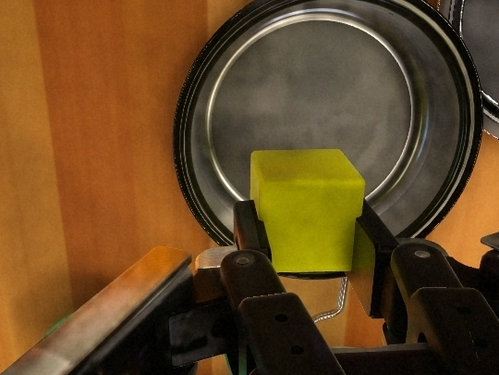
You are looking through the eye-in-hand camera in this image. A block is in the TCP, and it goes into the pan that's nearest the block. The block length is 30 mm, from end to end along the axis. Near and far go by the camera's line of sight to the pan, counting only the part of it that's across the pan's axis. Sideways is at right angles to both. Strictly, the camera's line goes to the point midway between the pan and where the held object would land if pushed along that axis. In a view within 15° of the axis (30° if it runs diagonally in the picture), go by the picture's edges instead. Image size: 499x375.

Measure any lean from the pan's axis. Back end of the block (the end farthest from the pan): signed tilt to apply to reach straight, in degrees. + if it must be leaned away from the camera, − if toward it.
-2°
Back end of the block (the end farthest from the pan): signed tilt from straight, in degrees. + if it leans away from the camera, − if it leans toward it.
2°
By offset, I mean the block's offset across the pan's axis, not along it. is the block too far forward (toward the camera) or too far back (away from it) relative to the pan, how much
too far back, 7.3 mm
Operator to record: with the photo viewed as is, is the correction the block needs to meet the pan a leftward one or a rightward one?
Rightward
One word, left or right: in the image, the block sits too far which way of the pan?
left
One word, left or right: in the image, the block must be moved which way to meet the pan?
right
